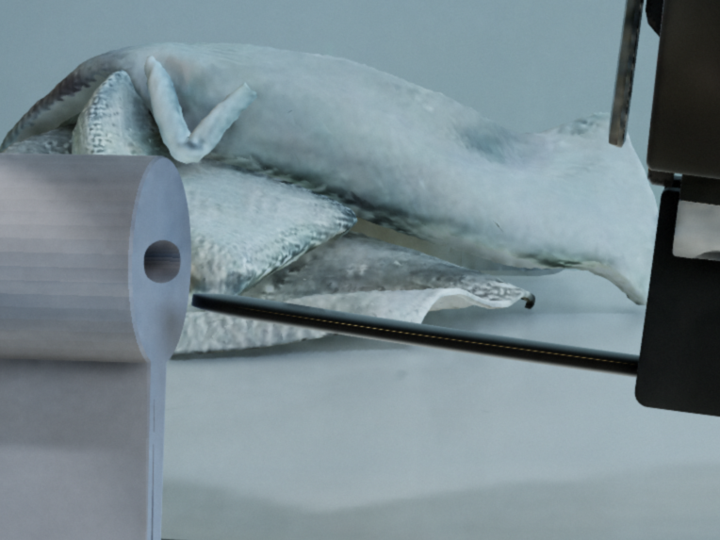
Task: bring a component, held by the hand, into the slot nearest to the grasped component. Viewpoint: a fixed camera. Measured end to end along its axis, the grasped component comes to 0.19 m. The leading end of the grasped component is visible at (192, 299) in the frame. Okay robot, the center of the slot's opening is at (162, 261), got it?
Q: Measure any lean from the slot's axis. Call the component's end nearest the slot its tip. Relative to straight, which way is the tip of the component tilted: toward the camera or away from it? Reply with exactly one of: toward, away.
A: toward
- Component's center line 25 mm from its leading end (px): (330, 319)
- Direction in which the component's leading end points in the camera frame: [-0.98, -0.14, 0.11]
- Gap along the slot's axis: 6 mm
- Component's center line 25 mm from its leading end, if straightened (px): (329, 303)
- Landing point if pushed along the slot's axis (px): (161, 298)
